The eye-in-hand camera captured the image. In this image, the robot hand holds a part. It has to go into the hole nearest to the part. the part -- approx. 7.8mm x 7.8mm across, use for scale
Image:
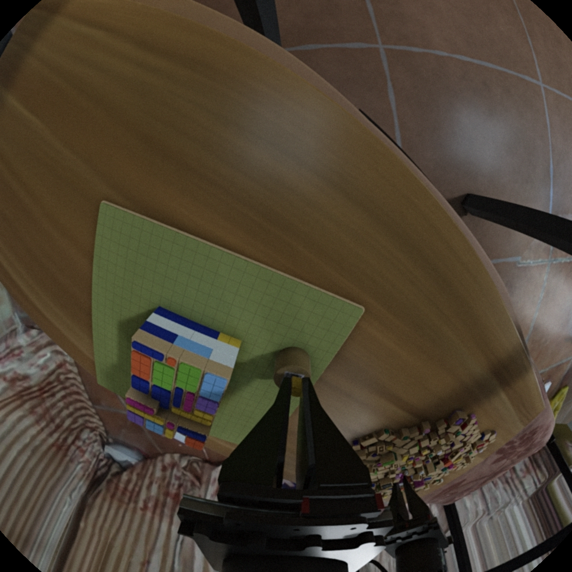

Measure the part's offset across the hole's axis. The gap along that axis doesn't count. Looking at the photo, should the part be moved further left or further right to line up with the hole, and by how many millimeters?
Further left, 2.8 mm

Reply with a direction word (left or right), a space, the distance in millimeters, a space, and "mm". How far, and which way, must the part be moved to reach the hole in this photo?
left 2.8 mm

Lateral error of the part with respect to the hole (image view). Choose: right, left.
Right
